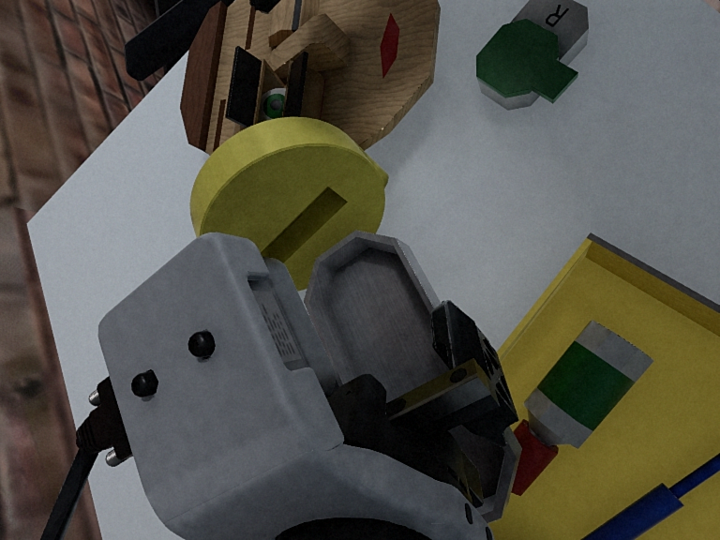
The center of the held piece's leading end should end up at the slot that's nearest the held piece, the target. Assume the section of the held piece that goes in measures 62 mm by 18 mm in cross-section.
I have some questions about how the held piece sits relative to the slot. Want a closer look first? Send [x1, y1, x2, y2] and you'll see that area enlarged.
[130, 20, 520, 410]
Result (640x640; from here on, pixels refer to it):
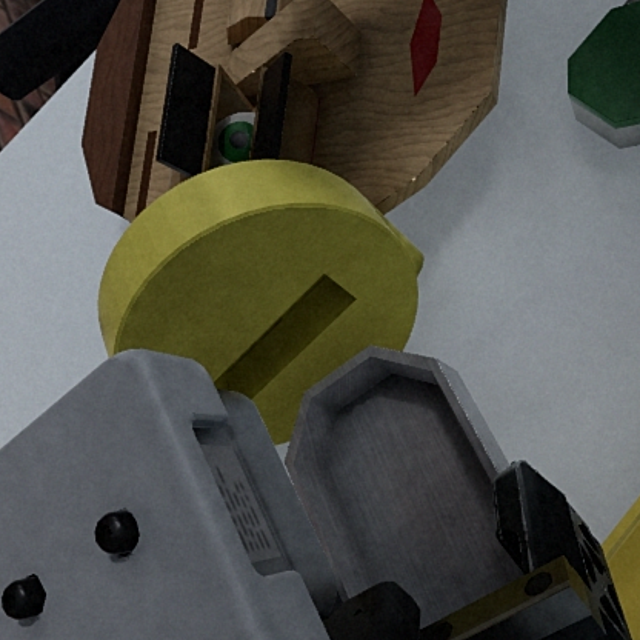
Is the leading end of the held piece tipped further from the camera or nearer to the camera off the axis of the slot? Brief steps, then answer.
If it were straight, the held piece would be seen about 51° from end-on
It's seen about 64° from end-on
Its rear end leans 64 - 51 = 13° further from the camera, so its leading end points nearer to the camera
So: nearer
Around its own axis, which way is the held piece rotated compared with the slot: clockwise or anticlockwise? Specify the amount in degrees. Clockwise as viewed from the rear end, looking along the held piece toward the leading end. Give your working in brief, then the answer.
Across its leading end, its midline runs from [314, 399] to [386, 349]
Matched to the slot, that would run from [314, 399] to [386, 349]
So it's rolled about 0°
So: 0 degrees
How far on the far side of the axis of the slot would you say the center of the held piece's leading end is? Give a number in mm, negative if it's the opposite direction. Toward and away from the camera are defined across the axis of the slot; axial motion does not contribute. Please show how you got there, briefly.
Leading end at [349, 375], slot at [279, 346]
Gap along the axis ≈ 31.1 mm
Pushed straight in, it lands at [315, 318]
Its miss has a component of 7.1 px nearer to the camera
Scale that way ≈ 1.94 px/mm
Offset = 7.1 / 1.94 = 3.7 mm
So: -3.7
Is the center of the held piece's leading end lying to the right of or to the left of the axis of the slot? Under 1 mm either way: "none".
right
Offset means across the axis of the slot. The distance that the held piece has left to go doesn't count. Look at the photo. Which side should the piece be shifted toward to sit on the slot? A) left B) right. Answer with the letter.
A
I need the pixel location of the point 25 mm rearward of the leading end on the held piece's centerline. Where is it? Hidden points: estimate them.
[379, 437]
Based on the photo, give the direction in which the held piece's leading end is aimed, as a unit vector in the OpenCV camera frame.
[-0.40, -0.83, 0.38]
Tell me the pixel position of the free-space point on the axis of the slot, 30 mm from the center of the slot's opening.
[309, 402]
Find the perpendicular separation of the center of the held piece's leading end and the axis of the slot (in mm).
17.0
